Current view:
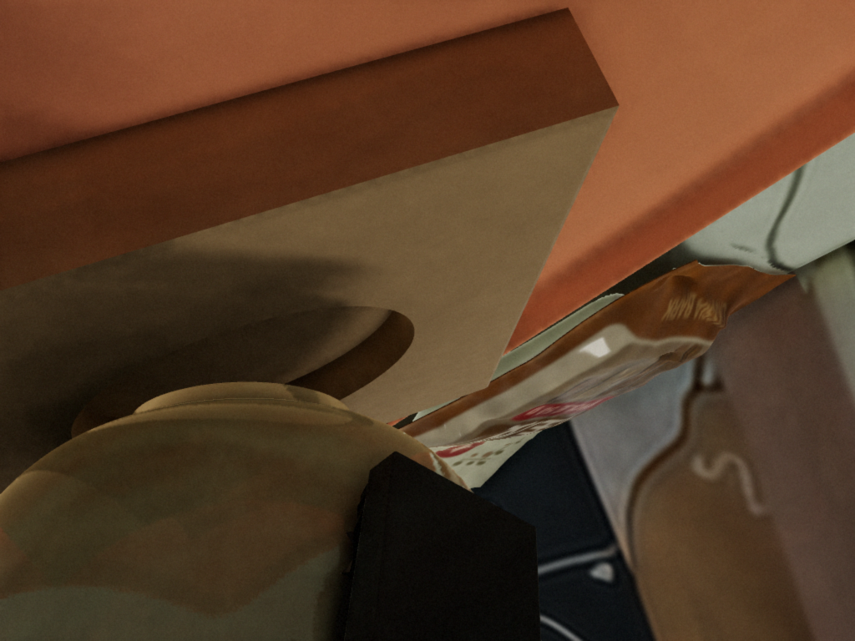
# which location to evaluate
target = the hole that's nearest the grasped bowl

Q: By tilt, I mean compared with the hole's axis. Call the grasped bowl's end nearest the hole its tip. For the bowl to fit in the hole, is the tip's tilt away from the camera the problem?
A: Yes
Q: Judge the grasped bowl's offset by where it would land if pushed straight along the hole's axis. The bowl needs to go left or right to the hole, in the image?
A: Right
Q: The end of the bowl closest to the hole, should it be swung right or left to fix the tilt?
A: It should be swung left.
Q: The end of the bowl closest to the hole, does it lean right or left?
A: It leans right.
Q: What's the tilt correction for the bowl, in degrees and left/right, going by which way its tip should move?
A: 16° left
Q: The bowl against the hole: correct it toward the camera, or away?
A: away
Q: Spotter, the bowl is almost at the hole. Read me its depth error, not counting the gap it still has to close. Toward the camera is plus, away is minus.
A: +2 mm
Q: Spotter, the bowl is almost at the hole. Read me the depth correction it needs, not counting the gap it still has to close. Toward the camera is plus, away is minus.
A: -2 mm
